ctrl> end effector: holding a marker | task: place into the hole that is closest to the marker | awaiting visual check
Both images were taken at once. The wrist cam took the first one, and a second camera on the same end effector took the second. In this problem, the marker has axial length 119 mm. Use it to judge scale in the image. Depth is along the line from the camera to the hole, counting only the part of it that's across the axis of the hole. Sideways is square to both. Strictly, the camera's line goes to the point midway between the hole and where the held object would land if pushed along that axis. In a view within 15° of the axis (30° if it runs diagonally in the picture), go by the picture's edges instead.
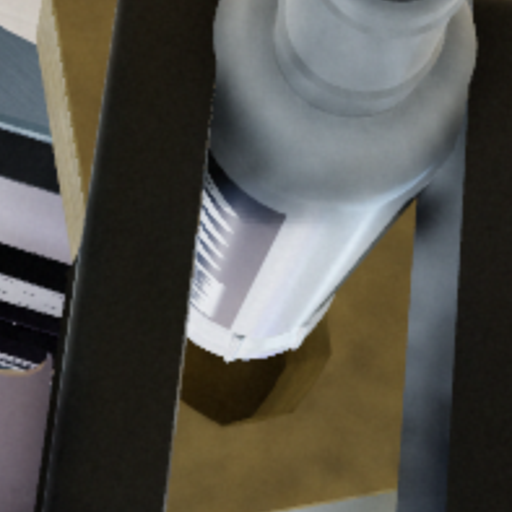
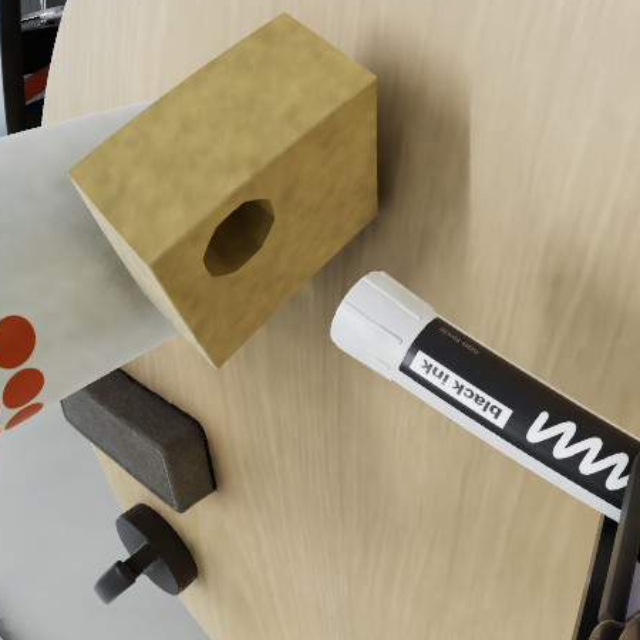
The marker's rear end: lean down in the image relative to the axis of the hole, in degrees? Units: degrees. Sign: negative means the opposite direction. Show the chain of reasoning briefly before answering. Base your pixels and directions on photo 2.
Leading end at [356, 306]
50 mm back along its center line: [546, 431]
If it were straight, that would be at [535, 447]
The difference has a component of 18.7 px up in the image
At about 4.7 px/mm, that's 18.7 / 4.7 = 4.0 mm
Its rear end leans asin(4.0 / 50) = 5° that way, so its leading end points down in the image
Answer: -5
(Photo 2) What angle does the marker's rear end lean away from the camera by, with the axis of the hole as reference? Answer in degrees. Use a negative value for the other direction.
-3
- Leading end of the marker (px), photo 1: [245, 272]
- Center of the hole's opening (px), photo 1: [241, 334]
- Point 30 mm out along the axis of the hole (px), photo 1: [281, 318]
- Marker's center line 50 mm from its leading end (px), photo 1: [287, 183]
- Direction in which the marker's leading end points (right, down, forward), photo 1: [-0.13, 0.15, 0.98]
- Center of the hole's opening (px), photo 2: [239, 238]
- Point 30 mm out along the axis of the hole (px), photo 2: [324, 314]
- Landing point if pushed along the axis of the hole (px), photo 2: [252, 215]
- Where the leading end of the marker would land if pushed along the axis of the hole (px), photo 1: [203, 299]
